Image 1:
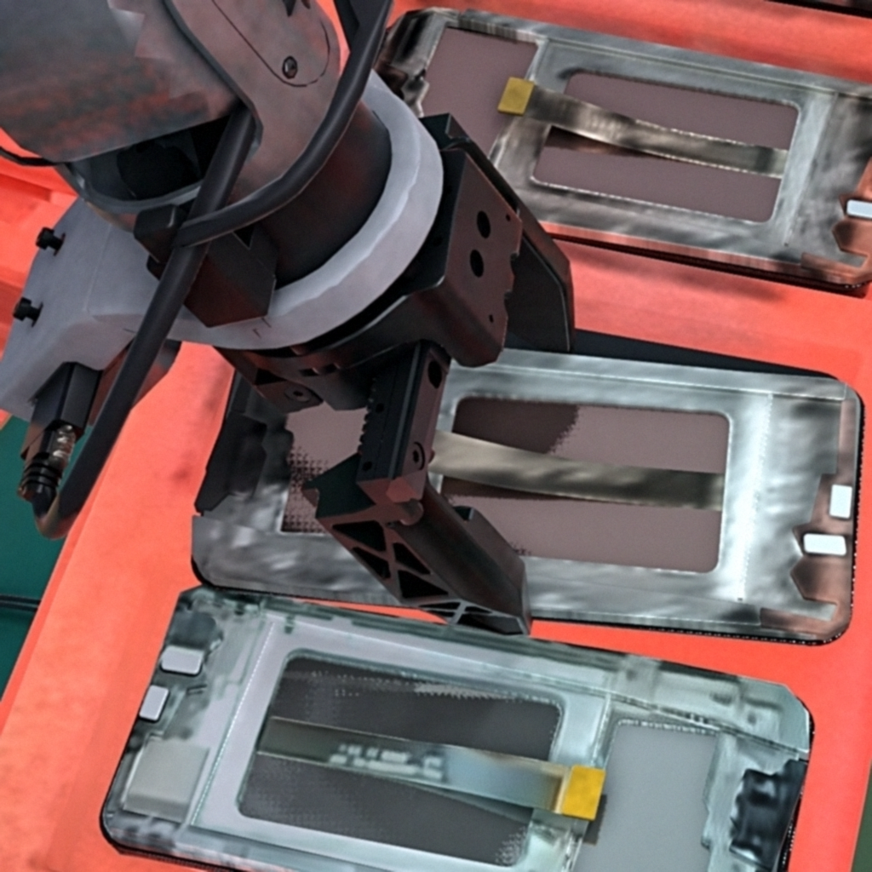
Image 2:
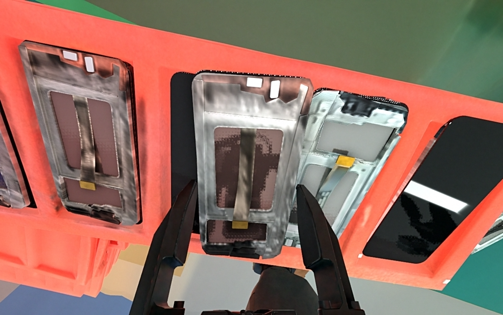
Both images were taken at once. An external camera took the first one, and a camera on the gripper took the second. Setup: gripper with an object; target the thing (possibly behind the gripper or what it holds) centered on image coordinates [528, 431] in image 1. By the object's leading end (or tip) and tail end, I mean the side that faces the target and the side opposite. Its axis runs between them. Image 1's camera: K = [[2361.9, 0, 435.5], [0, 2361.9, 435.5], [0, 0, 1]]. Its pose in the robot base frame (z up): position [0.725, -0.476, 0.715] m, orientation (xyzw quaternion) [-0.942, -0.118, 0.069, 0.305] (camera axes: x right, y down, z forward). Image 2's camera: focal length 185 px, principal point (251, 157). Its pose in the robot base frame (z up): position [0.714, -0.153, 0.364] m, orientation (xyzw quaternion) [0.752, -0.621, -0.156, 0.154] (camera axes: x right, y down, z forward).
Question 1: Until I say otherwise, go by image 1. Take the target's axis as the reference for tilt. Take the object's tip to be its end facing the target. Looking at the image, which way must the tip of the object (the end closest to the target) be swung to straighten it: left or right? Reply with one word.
left
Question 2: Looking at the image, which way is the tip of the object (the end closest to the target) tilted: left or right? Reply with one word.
right
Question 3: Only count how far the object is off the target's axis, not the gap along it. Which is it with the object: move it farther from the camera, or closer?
Move it farther from the camera, 34 mm.
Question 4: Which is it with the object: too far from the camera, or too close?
Too close to the camera, 34 mm.
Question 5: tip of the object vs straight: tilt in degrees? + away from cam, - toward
+4°
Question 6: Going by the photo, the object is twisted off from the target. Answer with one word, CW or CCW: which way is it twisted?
CCW
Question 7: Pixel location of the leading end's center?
(529, 486)
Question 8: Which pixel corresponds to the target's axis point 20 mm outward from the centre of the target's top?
(525, 384)
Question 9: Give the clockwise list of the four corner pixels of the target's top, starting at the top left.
(281, 274), (856, 375), (806, 609), (194, 488)
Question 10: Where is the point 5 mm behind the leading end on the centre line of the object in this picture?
(528, 475)
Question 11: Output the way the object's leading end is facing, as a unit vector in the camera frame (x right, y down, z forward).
[0.09, 0.53, 0.84]
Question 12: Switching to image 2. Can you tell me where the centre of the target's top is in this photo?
(211, 173)
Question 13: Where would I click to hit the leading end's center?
(246, 185)
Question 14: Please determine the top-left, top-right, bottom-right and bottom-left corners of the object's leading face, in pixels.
(190, 67), (317, 78), (279, 254), (202, 252)
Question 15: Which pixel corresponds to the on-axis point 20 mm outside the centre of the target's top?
(205, 185)
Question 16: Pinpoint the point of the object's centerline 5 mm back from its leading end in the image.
(246, 189)
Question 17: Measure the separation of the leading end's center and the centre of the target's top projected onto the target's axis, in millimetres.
23
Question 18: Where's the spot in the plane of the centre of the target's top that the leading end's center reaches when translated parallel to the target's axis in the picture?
(248, 170)
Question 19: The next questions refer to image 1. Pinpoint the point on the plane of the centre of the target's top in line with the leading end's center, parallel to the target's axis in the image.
(532, 539)
